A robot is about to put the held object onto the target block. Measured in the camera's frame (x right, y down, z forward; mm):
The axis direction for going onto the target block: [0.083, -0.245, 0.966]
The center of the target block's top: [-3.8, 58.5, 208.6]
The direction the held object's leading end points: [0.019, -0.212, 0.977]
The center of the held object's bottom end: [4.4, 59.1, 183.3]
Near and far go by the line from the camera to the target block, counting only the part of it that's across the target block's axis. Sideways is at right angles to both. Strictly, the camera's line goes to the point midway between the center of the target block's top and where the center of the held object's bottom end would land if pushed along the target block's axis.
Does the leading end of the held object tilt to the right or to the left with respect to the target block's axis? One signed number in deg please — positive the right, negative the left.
-3.4

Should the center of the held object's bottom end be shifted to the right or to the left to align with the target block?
Left

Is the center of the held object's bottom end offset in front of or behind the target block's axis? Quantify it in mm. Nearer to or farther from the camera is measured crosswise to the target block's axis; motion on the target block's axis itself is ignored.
In front, 6.9 mm

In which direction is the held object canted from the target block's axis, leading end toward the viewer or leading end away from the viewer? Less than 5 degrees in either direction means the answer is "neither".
neither
